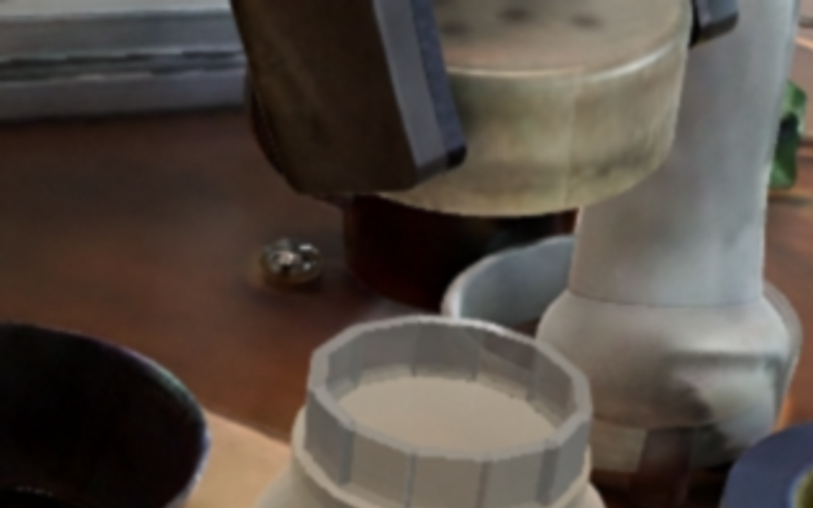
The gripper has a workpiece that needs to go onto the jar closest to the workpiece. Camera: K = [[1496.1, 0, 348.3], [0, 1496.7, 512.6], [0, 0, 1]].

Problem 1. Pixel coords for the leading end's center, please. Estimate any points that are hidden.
(488, 127)

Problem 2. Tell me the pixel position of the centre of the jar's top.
(450, 381)

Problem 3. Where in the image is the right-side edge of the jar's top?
(595, 400)

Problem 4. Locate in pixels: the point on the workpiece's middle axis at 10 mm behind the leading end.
(494, 41)

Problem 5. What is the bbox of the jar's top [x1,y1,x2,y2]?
[307, 315, 592, 460]

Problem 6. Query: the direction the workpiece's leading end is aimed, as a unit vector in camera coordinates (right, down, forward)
[0.00, 0.75, 0.66]

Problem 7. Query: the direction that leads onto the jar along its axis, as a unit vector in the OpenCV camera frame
[-0.07, 0.82, 0.57]

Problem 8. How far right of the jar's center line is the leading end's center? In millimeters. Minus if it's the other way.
0.6

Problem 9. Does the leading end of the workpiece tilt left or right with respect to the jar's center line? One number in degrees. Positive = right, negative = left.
3

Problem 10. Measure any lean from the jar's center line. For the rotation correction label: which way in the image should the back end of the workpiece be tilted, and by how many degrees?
Right, 3°

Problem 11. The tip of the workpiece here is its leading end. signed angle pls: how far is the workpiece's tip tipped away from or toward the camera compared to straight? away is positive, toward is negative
+7°

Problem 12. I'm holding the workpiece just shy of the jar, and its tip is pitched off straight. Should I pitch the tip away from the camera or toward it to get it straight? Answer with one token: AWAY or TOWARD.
TOWARD
